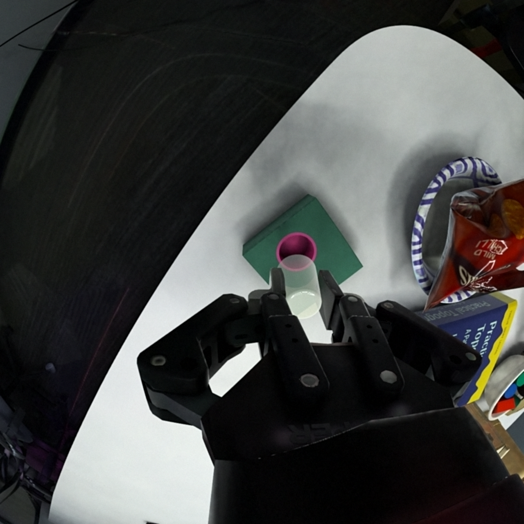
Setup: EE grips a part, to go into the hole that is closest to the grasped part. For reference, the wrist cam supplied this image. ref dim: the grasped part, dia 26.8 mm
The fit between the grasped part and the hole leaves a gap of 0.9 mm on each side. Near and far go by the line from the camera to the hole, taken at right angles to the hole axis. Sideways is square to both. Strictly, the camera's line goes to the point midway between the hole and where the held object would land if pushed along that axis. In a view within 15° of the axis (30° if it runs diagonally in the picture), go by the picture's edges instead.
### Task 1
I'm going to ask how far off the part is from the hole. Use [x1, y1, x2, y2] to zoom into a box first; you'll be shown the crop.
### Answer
[230, 210, 340, 320]
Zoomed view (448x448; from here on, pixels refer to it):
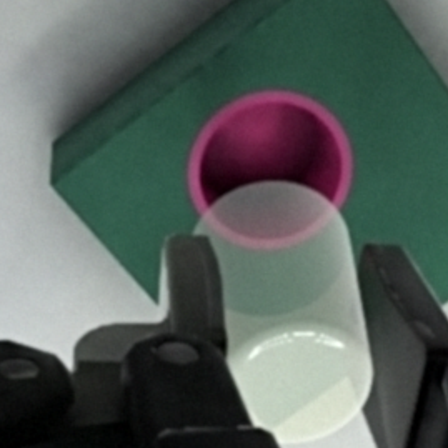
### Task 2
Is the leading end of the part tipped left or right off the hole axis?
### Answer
Right
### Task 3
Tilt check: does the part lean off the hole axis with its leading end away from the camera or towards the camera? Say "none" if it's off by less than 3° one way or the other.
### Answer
Towards
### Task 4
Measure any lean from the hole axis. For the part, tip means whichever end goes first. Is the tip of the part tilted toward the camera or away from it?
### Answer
toward
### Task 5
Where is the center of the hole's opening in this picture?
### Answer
(271, 172)
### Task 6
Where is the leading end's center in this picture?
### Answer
(269, 251)
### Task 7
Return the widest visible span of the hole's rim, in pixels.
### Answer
145 px
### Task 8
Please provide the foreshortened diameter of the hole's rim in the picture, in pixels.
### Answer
135 px
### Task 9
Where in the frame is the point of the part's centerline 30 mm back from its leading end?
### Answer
(291, 364)
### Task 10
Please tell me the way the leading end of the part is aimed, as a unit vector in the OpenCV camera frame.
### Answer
[0.00, -0.51, 0.86]
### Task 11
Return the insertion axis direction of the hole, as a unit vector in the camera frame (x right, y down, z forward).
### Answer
[-0.05, -0.35, 0.94]
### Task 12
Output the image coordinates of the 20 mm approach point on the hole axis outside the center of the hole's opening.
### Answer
(290, 206)
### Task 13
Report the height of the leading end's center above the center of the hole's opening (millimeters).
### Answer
36.0 mm
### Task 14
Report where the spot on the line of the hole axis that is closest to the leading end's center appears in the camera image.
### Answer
(308, 239)
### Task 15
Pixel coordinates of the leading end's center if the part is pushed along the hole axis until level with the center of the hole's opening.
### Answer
(238, 181)
